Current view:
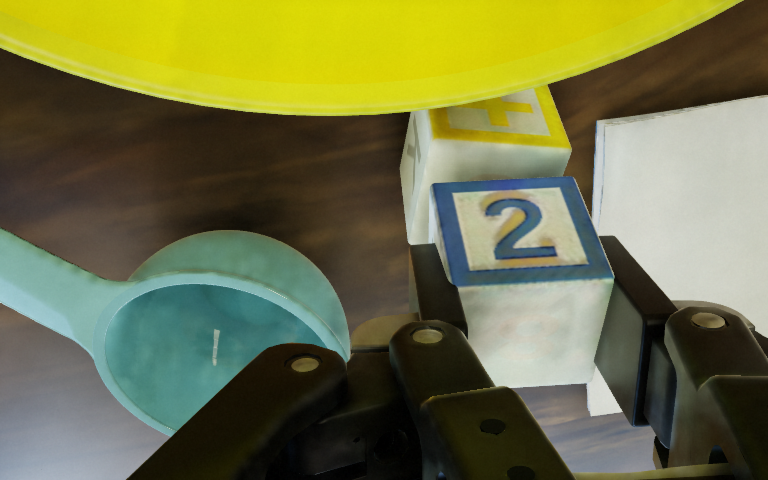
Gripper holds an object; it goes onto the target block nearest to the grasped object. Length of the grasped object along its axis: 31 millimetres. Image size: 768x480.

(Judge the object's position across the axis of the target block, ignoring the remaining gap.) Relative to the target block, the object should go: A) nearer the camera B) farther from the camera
A
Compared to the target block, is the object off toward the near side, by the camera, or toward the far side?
Toward the far side, 7 mm.
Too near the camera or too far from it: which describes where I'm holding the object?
Too far from it.
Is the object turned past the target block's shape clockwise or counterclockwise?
counterclockwise
